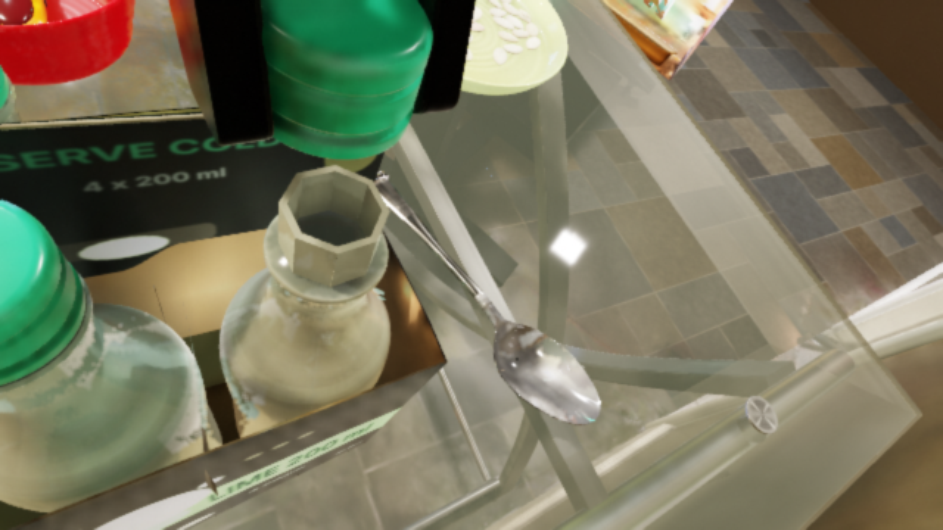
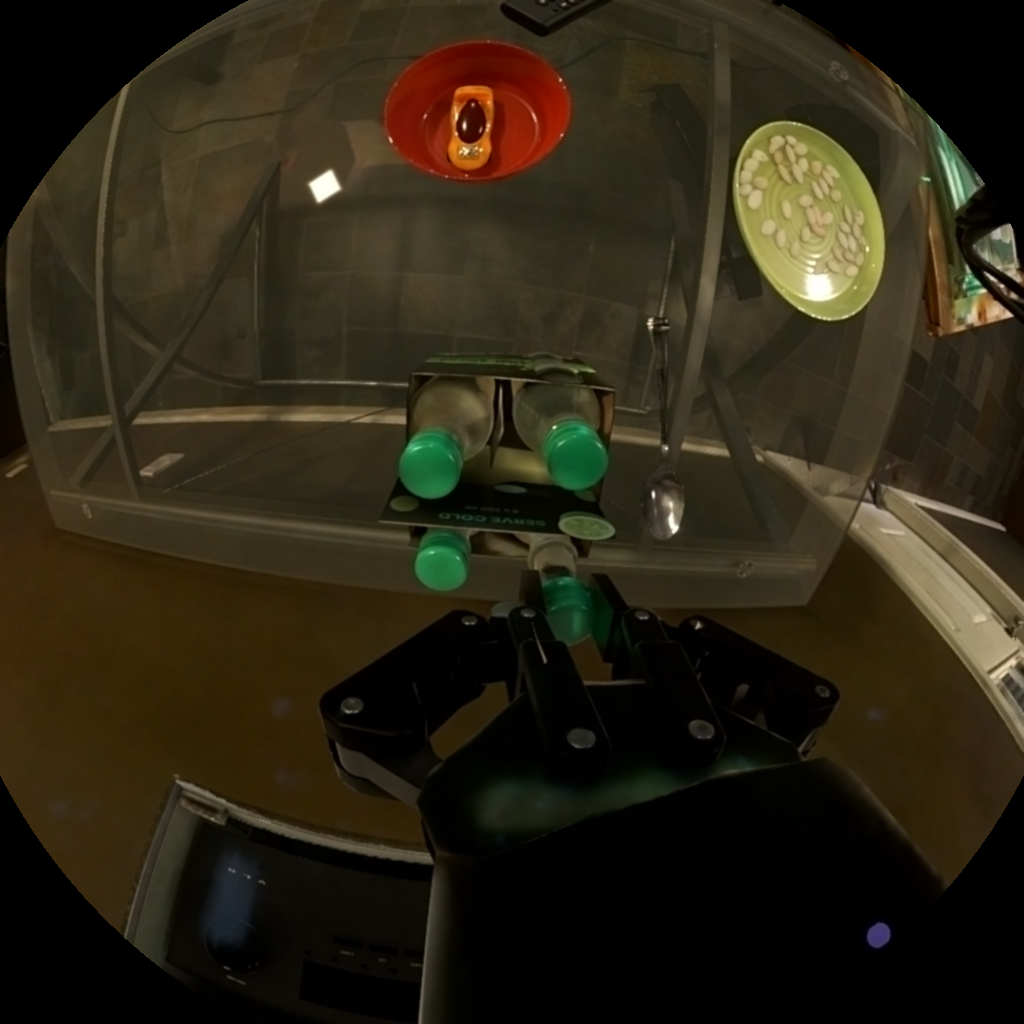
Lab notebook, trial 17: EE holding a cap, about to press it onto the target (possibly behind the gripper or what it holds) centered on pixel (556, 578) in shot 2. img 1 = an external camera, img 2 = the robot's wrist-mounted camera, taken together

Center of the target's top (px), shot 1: (336, 207)
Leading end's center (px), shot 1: (330, 101)
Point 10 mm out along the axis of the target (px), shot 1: (342, 173)
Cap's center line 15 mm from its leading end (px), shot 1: (339, 14)
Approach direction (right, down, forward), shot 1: [-0.33, 0.49, 0.81]
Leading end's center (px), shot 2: (560, 599)
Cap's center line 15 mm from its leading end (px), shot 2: (565, 623)
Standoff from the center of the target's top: 21 mm
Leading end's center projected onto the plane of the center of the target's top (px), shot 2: (555, 569)
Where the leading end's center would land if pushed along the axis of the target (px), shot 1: (319, 183)

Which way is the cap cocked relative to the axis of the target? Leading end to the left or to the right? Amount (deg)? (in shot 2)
0°

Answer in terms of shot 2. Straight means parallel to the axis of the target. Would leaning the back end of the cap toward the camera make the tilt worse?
Yes

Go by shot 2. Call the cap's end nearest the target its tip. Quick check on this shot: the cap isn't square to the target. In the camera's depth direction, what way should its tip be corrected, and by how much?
Toward the camera, 2°

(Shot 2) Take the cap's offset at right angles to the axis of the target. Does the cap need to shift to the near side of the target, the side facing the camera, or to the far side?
far

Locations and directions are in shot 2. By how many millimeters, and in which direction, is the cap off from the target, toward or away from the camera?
6 mm toward the camera
